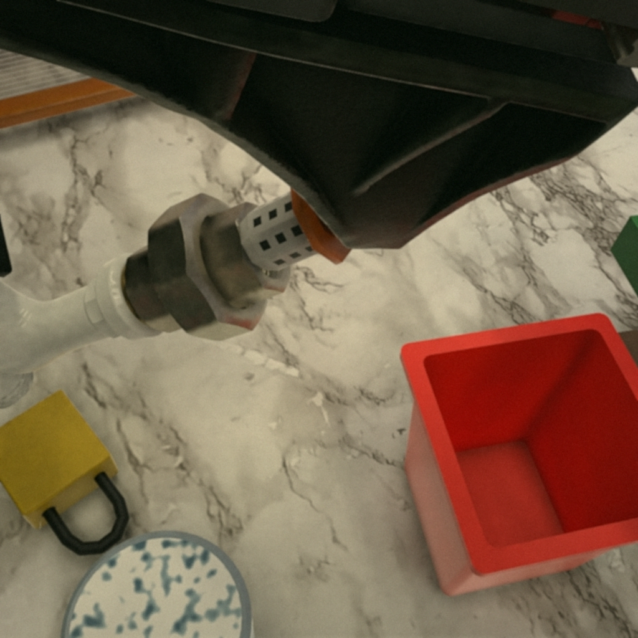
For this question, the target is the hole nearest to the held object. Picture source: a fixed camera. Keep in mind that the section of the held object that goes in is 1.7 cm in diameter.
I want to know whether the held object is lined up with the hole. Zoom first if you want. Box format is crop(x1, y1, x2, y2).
crop(190, 150, 370, 330)
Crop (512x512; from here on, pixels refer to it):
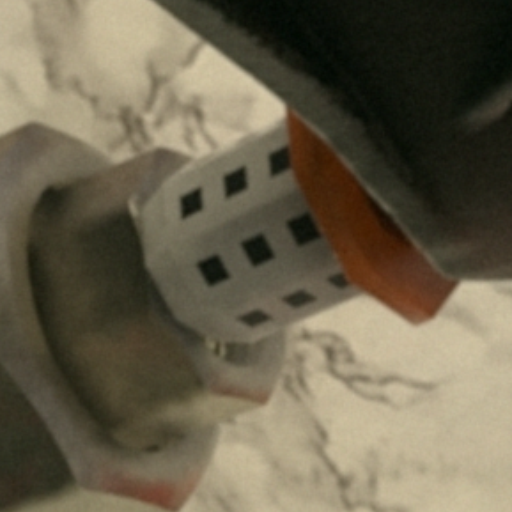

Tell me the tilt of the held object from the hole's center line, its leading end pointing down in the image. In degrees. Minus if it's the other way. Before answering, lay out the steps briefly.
Leading end at [187, 266]
10 mm back along its center line: [272, 228]
If it were straight, that would be at [275, 232]
The difference has a component of 5.1 px up in the image
At about 10.77 px/mm, that's 5.1 / 10.77 = 0.5 mm
Its tail end leans asin(0.5 / 10) = 3° that way, so its leading end points down in the image
Answer: 3

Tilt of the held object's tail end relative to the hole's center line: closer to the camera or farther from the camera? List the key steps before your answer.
Leading end at [187, 266]
10 mm back along its center line: [272, 228]
If it were straight, that would be at [275, 232]
The difference has a component of 1.5 px closer to the camera
At about 4.5 px/mm, that's 1.5 / 4.5 = 0.3 mm
Its tail end leans asin(0.3 / 10) = 2° that way, so its leading end points farther from the camera
Answer: closer

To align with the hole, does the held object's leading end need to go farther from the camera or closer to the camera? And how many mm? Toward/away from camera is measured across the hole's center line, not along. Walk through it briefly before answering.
Leading end at [187, 266], hole at [221, 274]
Gap along the axis ≈ 0.4 mm
Pushed straight in, it lands at [184, 268]
Its miss has a component of 32.5 px closer to the camera
Scale that way ≈ 4.7 px/mm
Offset = 32.5 / 4.7 = 6.9 mm
Answer: 6.9 mm farther
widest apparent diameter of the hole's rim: 192 px
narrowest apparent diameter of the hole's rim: 86 px
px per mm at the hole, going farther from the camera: 4.5
